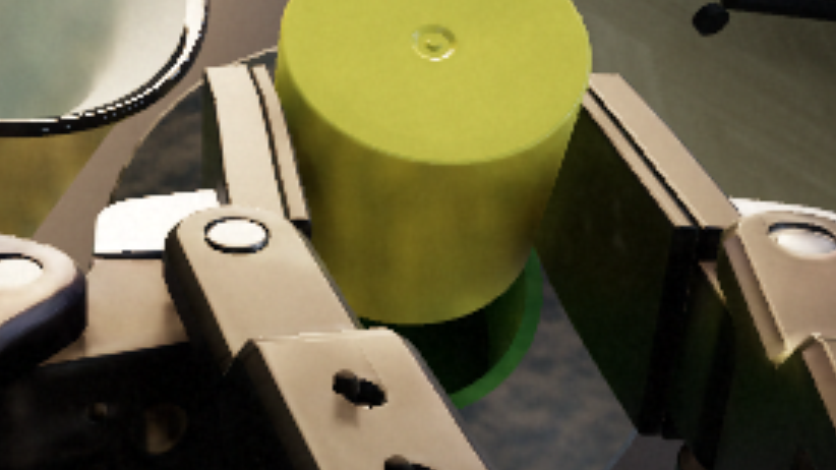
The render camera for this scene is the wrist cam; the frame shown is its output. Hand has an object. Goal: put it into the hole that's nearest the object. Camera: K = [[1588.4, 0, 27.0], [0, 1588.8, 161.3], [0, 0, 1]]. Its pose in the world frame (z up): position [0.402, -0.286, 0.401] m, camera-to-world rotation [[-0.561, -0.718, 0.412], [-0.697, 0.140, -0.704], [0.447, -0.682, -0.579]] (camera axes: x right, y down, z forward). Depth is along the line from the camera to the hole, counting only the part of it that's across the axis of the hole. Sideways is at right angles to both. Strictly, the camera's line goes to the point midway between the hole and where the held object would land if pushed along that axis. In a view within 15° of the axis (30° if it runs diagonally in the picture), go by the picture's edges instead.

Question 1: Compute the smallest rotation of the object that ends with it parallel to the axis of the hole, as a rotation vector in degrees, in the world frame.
[-1, -6, 4]
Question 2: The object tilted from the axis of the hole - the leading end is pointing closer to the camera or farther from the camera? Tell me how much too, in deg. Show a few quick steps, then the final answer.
Leading end at (397, 208)
20 mm back along its center line: (421, 99)
If it were straight, that would be at (435, 116)
The difference has a component of 12.0 px farther from the camera
At about 8.2 px/mm, that's 12.0 / 8.2 = 1.5 mm
Its tail end leans asin(1.5 / 20) = 4° that way, so its leading end points closer to the camera
Answer: 4° closer
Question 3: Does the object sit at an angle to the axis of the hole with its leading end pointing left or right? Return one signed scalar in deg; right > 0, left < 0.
6
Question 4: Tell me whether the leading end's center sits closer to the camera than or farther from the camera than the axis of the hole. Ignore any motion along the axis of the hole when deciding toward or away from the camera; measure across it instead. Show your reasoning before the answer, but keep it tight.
Leading end at (397, 208), hole at (381, 269)
Gap along the axis ≈ 10.7 mm
Pushed straight in, it lands at (379, 251)
Its miss has a component of 15.7 px farther from the camera
Scale that way ≈ 7.46 px/mm
Offset = 15.7 / 7.46 = 2.1 mm
Answer: Farther
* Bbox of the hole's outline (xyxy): [237, 145, 526, 403]
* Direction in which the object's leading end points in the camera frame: [0.06, 0.58, 0.81]
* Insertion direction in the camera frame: [0.01, 0.49, 0.87]
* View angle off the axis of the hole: 28°
